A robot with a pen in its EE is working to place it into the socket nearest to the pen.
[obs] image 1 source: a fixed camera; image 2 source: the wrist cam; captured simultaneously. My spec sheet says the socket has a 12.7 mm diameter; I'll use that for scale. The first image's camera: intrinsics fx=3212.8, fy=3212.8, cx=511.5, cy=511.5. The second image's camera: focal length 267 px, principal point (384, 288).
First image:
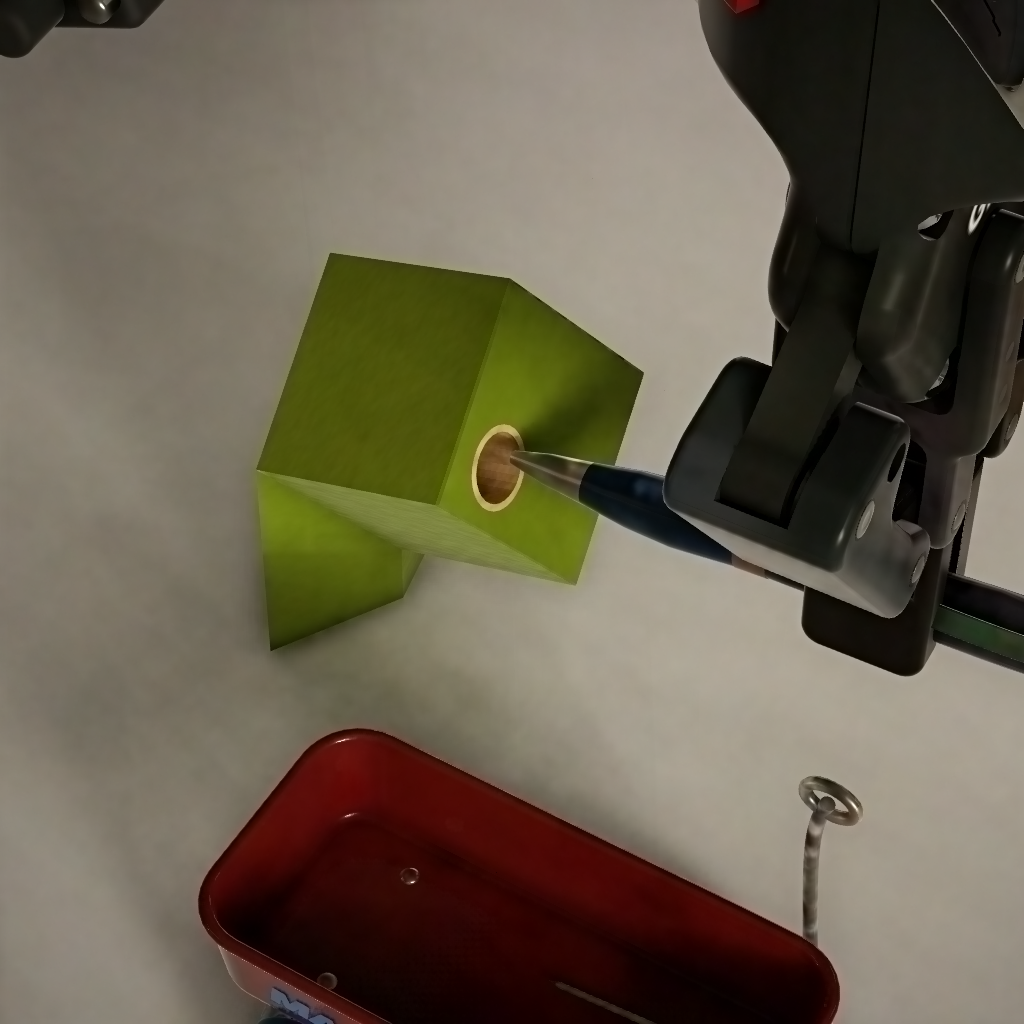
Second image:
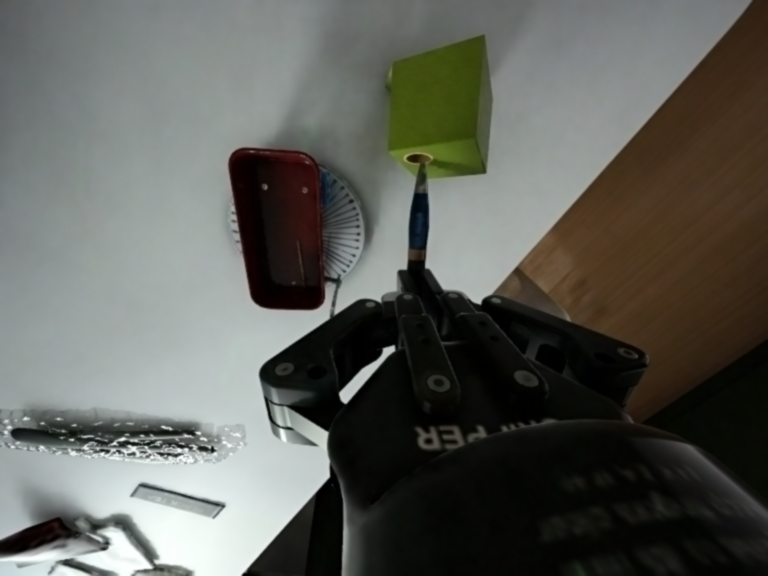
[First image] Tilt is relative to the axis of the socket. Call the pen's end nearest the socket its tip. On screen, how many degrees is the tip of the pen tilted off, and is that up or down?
8°, up

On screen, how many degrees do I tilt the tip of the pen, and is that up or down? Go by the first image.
8°, down

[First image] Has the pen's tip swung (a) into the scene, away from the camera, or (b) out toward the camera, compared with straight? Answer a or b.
b

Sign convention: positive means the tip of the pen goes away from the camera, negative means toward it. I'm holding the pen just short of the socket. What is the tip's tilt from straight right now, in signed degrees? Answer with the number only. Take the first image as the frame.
-13

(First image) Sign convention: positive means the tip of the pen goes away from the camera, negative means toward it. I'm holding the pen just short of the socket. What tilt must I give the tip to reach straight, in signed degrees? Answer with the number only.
13

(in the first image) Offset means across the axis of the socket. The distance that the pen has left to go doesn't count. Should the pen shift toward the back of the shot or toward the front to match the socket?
Toward the front

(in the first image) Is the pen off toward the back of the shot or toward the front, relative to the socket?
Toward the back

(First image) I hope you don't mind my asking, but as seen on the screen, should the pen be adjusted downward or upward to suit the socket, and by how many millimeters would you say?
Downward, 2.3 mm

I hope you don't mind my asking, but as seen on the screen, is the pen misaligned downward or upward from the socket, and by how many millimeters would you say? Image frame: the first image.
Upward, 2.3 mm

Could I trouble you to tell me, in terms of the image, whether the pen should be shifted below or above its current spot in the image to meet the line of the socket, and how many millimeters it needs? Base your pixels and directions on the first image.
Below, 2.3 mm
